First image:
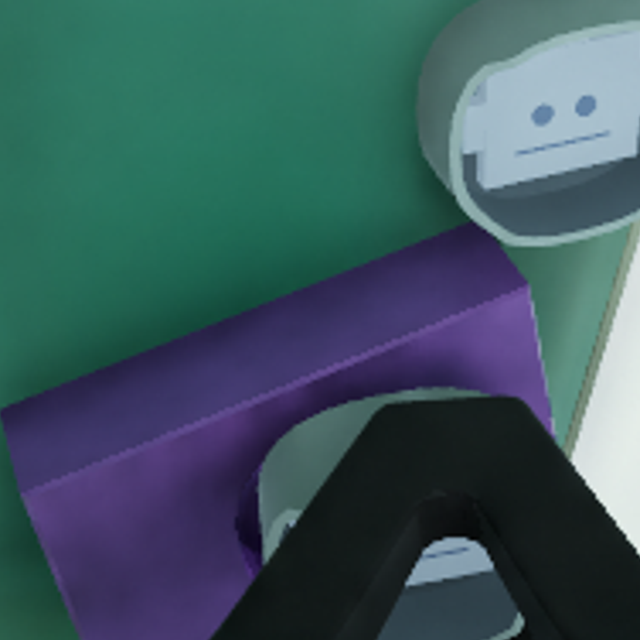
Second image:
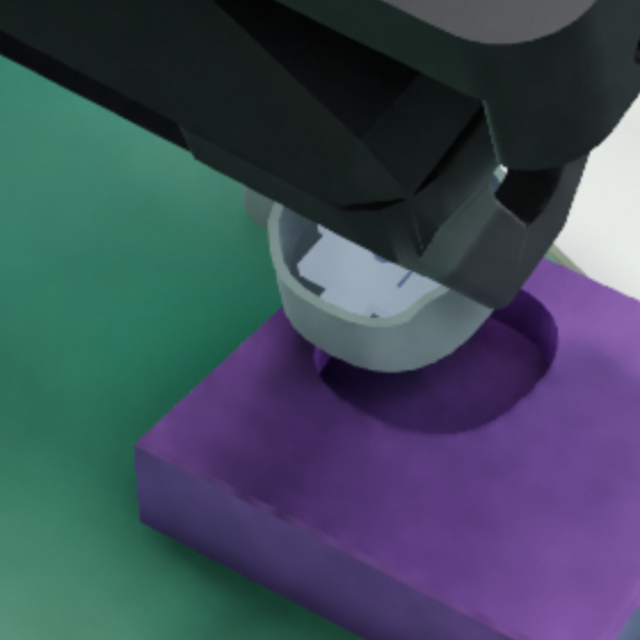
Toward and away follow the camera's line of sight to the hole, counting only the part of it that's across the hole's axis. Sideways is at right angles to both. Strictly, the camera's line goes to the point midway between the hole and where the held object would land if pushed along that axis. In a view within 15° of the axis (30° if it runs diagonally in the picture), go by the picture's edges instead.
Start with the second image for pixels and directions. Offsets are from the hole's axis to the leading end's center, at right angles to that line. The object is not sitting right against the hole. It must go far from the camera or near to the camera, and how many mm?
Near to the camera, by 5.4 mm.

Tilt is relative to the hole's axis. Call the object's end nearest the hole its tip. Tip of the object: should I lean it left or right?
Left.

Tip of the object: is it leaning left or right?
Right.

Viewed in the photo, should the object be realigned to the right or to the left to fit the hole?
Right

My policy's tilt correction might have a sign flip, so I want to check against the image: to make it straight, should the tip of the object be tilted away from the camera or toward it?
The tip should be tilted toward the camera.

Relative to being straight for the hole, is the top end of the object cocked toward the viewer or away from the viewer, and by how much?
Toward the viewer, 11.9°

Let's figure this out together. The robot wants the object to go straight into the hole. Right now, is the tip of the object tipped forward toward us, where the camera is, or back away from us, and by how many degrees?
Back away from us, 11.9 degrees.
